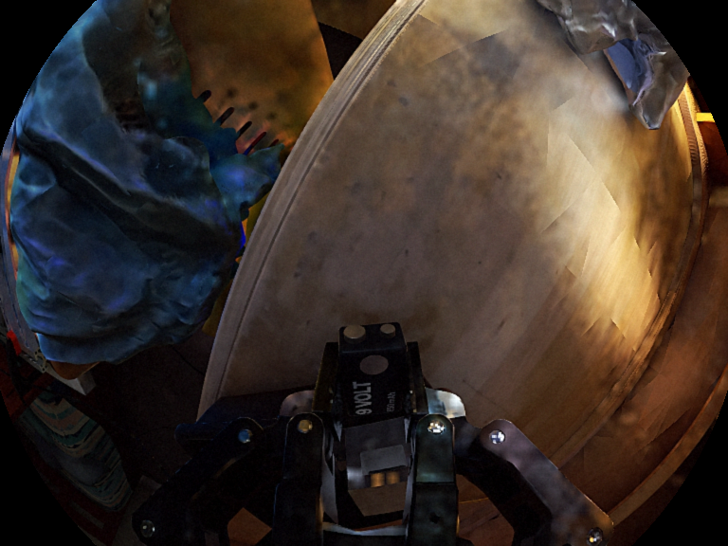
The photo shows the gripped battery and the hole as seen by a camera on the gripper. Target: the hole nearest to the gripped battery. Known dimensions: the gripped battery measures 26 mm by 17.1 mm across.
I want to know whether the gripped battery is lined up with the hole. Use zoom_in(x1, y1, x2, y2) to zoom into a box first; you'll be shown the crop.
zoom_in(240, 260, 520, 540)
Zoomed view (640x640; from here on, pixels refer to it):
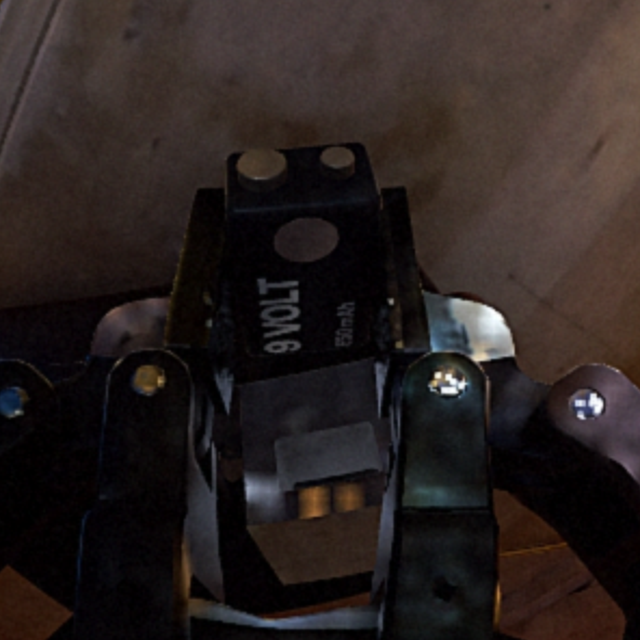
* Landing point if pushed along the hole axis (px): (332, 436)
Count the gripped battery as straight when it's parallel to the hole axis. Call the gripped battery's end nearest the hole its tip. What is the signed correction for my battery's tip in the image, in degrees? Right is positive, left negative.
6°
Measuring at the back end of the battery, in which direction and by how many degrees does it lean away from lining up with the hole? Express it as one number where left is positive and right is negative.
-6°
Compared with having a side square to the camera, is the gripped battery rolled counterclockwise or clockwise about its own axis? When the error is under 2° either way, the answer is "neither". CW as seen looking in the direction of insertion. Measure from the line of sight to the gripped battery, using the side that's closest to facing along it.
Counterclockwise
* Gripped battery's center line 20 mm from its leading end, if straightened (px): (288, 258)
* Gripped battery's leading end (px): (304, 324)
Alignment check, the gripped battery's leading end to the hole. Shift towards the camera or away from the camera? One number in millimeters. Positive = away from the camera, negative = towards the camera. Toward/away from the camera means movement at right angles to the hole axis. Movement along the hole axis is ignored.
-6
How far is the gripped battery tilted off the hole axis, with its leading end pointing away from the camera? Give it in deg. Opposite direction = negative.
9
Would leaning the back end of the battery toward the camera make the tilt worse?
Yes
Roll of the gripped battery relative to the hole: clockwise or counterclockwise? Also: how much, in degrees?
Clockwise, 1°
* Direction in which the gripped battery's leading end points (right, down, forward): [0.04, 0.89, 0.45]
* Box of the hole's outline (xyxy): [274, 420, 383, 492]
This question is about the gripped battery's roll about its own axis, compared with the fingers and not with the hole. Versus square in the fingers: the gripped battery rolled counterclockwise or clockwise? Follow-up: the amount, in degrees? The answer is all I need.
Counterclockwise, 7°
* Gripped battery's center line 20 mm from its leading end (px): (302, 267)
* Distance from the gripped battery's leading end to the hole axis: 7 mm
